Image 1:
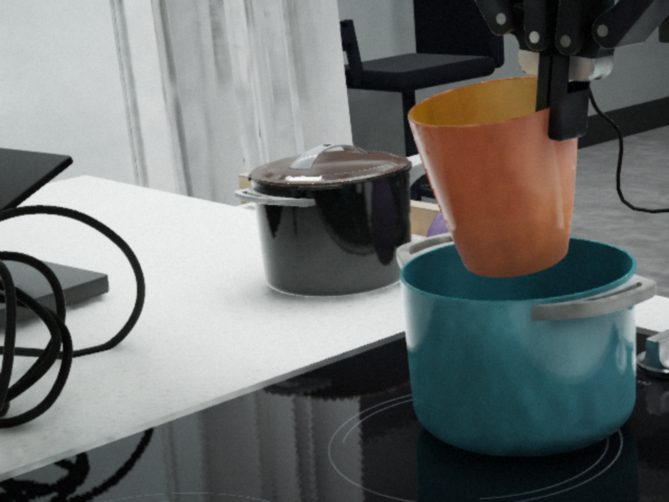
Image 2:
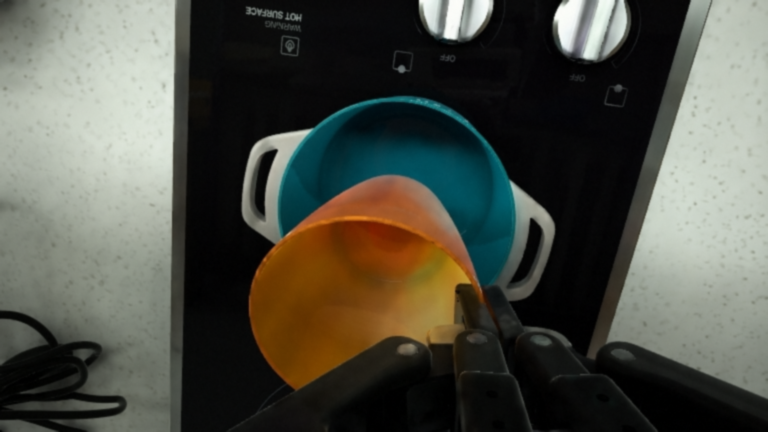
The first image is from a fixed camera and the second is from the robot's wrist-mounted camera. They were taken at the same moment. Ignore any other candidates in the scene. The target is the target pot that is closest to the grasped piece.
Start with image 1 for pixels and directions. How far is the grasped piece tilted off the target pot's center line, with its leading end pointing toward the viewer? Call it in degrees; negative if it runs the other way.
-6
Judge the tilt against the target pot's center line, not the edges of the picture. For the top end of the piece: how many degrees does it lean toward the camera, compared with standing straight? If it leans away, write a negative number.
+6°
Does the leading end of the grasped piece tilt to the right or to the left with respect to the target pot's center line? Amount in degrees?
right, 6°
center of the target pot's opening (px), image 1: [516, 266]
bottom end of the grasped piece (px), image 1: [516, 257]
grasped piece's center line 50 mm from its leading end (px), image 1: [500, 159]
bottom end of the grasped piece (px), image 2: [393, 224]
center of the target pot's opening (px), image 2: [393, 220]
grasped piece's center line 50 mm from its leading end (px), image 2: [377, 280]
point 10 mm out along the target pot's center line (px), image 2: [391, 227]
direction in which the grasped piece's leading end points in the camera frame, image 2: [0.14, -0.41, 0.90]
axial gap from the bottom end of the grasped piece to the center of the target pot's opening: 4 mm
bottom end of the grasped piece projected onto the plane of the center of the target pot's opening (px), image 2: [394, 221]
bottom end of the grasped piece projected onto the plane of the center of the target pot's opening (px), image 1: [516, 266]
